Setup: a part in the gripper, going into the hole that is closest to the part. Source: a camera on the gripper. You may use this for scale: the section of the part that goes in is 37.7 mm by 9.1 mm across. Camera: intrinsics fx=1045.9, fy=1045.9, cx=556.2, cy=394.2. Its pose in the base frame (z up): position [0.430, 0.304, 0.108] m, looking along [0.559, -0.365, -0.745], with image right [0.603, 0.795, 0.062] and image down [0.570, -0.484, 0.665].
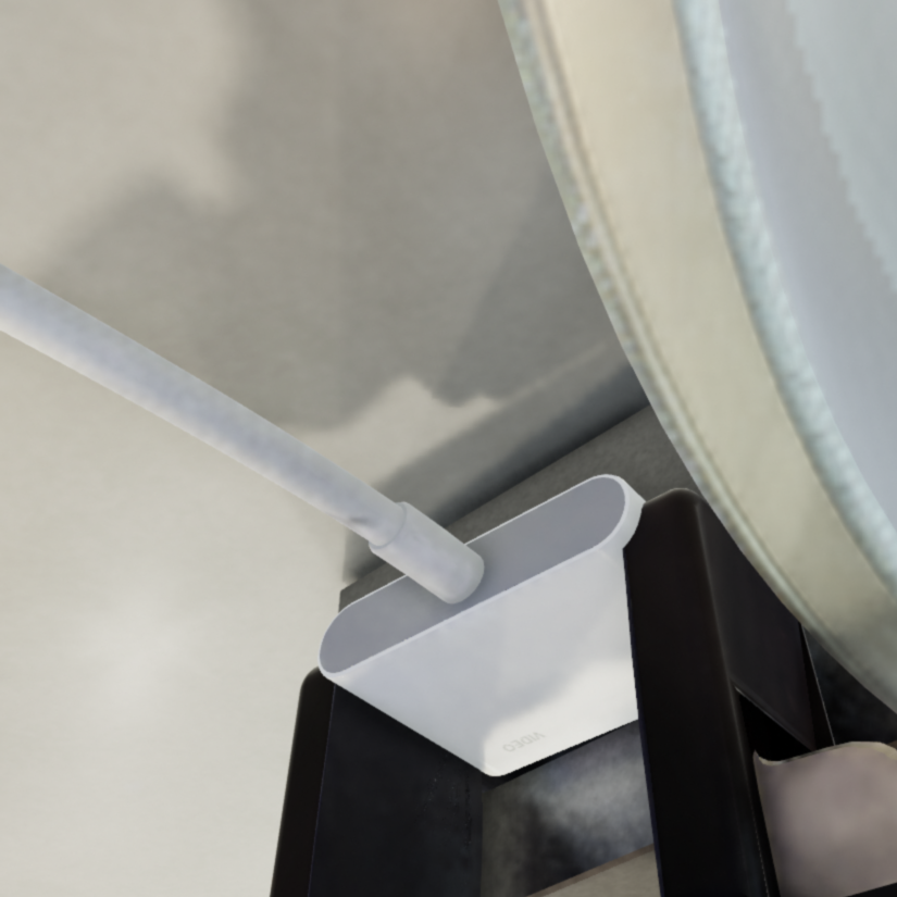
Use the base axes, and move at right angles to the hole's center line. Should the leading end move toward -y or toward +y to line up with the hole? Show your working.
Move toward the bottom of the picture ≈ 2.2 mm, along [0.00, -0.76, 0.65]
Move further from the camera ≈ 6.5 mm, along [0.00, -0.65, -0.76]
y: 2.2 × -0.76 + 6.5 × -0.65 = -5.9 mm
=> -y
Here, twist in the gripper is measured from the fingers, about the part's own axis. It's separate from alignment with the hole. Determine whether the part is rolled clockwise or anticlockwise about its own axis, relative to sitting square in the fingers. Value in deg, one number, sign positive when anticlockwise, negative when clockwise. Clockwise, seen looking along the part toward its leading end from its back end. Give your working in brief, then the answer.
Across its leading end, its midline runs from [477, 751] to [766, 628]
Square in the fingers, that would run from [477, 749] to [767, 630]
So it's rolled about 1° anticlockwise
=> 1
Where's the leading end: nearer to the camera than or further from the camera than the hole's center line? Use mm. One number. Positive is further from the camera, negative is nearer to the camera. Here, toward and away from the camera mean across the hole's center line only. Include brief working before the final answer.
Leading end at [613, 693], hole at [588, 700]
Gap along the axis ≈ 4.1 mm
Pushed straight in, it lands at [634, 708]
Its miss has a component of 42.7 px nearer to the camera
Scale that way ≈ 6.56 px/mm
Offset = 42.7 / 6.56 = 6.5 mm
=> -6.5
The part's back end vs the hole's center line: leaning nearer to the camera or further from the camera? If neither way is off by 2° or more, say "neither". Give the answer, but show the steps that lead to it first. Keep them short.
Leading end at [613, 693]
50 mm back along its center line: [278, 430]
If it were straight, that would be at [264, 443]
The difference has a component of 3.0 px nearer to the camera
At about 5.02 px/mm, that's 3.0 / 5.02 = 0.6 mm
Its back end leans asin(0.6 / 50) = 1° that way, so its leading end points further from the camera
=> neither
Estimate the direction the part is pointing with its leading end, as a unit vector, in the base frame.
[1.00, -0.03, 0.01]
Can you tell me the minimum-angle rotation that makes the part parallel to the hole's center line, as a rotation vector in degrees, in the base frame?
[0, 1, 2]
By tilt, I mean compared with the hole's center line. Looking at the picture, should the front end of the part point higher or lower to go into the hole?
higher
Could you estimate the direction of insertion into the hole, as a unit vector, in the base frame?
[1.00, 0.00, 0.00]
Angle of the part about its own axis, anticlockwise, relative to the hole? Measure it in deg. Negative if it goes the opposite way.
-2
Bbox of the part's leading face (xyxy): [477, 606, 766, 775]
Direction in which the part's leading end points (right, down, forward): [0.58, 0.59, 0.56]
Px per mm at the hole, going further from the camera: 6.3
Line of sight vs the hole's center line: 44°
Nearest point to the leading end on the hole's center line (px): [567, 686]
